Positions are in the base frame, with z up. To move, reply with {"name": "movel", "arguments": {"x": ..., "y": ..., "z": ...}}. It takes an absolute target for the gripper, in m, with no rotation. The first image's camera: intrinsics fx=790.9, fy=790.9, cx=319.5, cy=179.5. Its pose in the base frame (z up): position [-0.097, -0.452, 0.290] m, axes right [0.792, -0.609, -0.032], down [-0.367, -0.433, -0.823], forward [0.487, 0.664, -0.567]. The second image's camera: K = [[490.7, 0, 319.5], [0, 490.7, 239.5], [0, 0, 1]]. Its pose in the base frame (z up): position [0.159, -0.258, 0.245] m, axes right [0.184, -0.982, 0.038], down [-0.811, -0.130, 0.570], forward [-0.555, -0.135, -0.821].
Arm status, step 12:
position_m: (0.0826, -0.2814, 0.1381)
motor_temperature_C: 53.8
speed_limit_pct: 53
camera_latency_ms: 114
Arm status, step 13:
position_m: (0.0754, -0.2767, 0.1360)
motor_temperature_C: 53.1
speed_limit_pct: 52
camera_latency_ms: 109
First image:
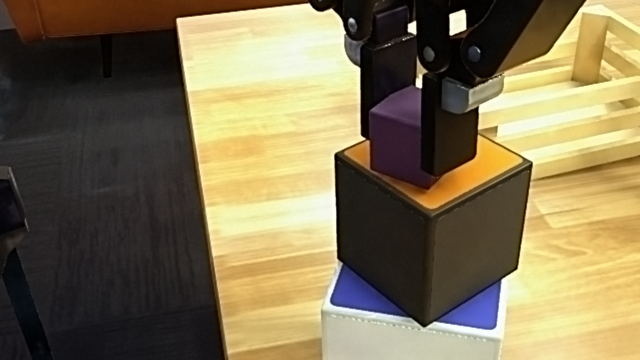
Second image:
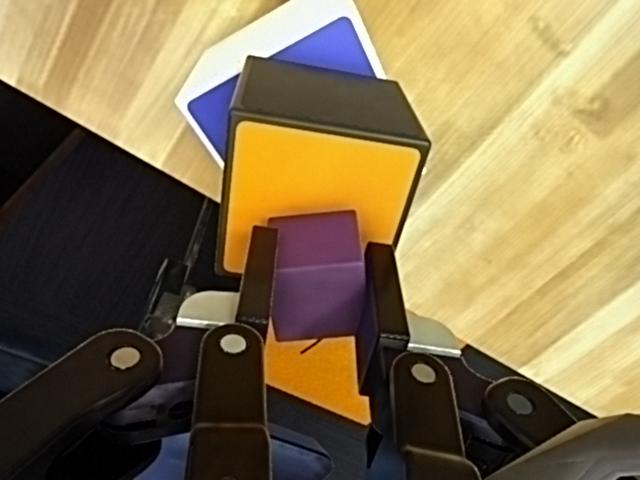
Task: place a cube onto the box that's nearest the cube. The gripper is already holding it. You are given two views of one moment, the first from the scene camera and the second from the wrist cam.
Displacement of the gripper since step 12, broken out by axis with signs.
(-0.0072, 0.0047, -0.0021)
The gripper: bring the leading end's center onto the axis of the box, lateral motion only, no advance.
{"name": "movel", "arguments": {"x": 0.0858, "y": -0.2747, "z": 0.1360}}
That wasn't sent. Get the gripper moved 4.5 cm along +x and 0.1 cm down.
{"name": "movel", "arguments": {"x": 0.1204, "y": -0.2767, "z": 0.1350}}
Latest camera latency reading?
109 ms
